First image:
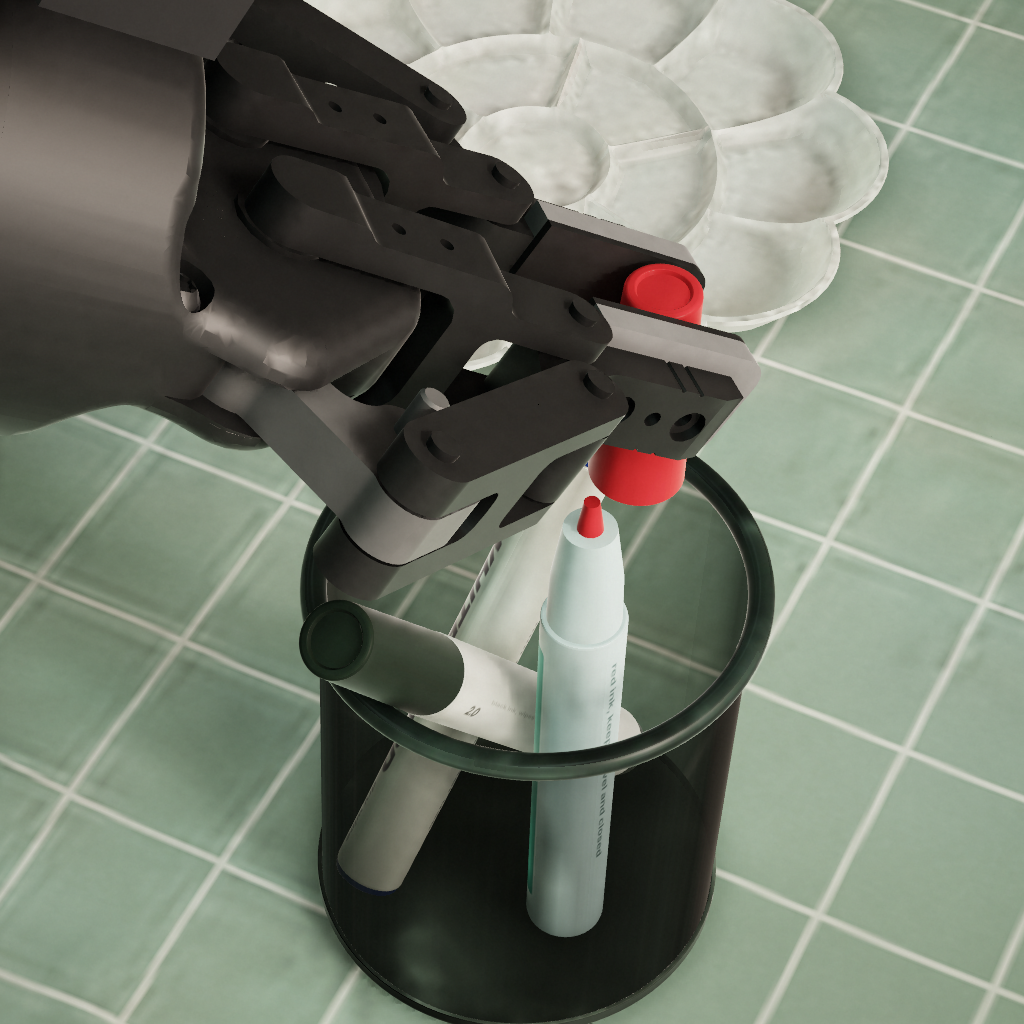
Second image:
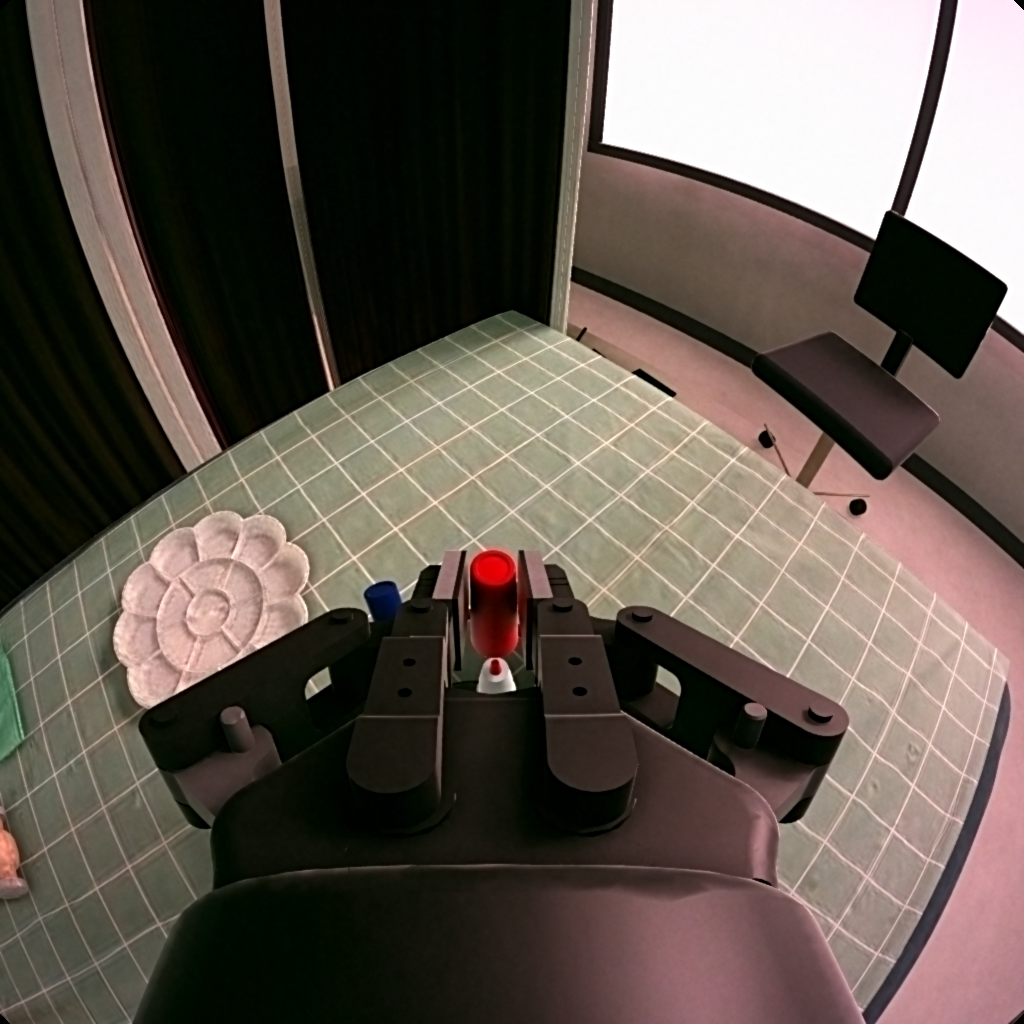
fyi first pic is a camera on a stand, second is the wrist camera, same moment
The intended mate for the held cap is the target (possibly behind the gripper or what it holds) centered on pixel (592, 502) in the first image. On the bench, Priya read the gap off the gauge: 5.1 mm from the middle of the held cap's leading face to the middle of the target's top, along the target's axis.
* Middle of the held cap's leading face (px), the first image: (636, 470)
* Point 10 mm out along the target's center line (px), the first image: (594, 464)
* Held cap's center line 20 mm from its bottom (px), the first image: (648, 391)
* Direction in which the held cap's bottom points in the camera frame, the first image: [-0.07, 0.67, 0.74]
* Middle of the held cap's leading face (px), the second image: (494, 637)
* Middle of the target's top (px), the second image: (495, 662)
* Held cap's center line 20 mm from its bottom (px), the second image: (493, 609)
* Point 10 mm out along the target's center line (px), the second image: (494, 652)
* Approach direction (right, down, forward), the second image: [-0.02, 0.63, 0.78]
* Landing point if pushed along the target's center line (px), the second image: (494, 642)
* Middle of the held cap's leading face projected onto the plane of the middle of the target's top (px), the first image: (634, 489)
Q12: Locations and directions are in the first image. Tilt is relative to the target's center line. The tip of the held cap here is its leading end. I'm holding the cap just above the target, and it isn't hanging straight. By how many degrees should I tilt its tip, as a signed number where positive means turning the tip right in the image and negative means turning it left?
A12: 3°
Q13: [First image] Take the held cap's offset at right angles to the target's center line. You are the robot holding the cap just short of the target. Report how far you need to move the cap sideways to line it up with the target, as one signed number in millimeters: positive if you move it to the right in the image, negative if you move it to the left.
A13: -7.3 mm
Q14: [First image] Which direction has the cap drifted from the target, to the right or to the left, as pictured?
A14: It has drifted to the right.
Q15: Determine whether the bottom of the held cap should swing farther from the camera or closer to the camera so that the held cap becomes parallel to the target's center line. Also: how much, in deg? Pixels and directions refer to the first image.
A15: 1° farther
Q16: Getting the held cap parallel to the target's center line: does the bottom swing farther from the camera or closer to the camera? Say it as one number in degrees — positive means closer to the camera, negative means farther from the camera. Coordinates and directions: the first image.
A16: -1
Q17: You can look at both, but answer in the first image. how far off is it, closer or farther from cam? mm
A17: farther, 3.7 mm
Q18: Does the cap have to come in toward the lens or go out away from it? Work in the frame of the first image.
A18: in
